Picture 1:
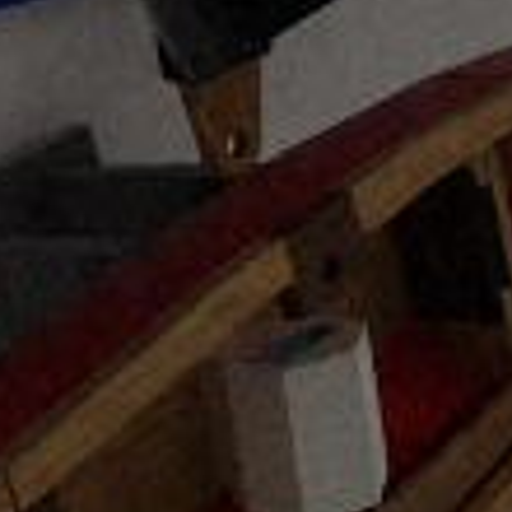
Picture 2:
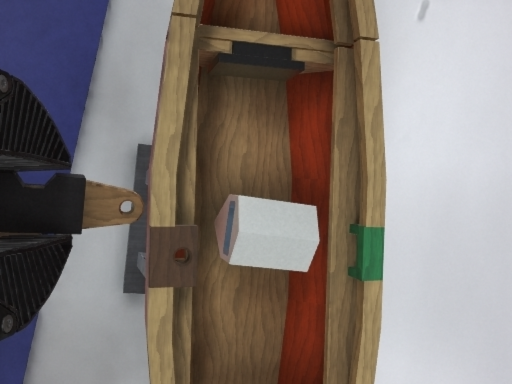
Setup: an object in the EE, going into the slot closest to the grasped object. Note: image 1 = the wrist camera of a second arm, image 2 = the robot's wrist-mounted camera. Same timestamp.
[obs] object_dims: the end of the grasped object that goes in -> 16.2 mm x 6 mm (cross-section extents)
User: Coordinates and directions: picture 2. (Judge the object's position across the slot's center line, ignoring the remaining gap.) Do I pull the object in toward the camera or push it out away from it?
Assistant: Pull it in toward the camera, 11.4 mm.

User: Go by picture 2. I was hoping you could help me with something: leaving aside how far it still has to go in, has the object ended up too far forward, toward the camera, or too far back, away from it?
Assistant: back

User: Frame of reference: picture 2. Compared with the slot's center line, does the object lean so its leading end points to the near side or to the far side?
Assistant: far side

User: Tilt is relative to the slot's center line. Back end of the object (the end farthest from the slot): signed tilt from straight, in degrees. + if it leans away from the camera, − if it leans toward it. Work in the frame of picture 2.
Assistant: -7°

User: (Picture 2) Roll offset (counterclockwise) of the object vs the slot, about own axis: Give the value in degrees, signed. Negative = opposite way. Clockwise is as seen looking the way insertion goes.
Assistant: -9

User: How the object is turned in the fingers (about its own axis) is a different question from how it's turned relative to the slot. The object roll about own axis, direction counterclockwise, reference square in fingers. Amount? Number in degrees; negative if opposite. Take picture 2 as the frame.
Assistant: -12

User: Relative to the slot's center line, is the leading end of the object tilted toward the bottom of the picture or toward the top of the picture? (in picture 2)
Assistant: up

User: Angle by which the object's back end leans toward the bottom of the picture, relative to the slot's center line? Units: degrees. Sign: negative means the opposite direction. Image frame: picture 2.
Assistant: 4

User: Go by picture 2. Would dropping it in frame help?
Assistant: Yes
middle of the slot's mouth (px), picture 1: (295, 343)
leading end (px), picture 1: (235, 174)
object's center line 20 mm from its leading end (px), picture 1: (221, 82)
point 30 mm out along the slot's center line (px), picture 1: (271, 203)
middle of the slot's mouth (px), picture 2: (229, 227)
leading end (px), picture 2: (143, 207)
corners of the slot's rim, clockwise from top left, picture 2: (229, 205), (234, 206), (228, 250), (223, 248)
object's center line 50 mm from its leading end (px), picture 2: (8, 200)
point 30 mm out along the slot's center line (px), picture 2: (156, 218)
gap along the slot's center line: 34.8 mm
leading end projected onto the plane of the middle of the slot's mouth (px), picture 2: (223, 217)
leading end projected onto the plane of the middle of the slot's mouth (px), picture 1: (264, 333)

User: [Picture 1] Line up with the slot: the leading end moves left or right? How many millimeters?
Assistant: right, 6.1 mm

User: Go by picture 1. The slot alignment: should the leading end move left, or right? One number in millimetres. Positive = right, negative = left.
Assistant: 6.1
